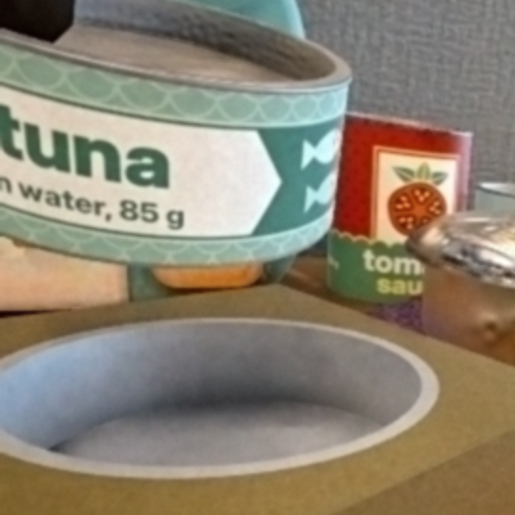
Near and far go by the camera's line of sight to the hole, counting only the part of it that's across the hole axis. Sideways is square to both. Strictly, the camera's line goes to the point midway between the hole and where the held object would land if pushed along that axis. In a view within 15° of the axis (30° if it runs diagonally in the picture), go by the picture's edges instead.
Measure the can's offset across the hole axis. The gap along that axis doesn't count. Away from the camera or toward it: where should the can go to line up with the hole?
Toward it

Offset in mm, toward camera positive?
-29.0 mm

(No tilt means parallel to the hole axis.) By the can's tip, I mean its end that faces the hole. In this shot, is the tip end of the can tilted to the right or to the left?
It's tilted to the left.

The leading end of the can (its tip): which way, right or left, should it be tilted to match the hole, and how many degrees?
Right, 3°

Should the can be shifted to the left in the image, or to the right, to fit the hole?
It should be shifted to the right.

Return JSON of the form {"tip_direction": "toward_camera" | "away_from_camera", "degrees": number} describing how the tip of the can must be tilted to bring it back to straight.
{"tip_direction": "toward_camera", "degrees": 13}

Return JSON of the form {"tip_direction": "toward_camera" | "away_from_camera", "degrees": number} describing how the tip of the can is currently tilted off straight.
{"tip_direction": "away_from_camera", "degrees": 13}
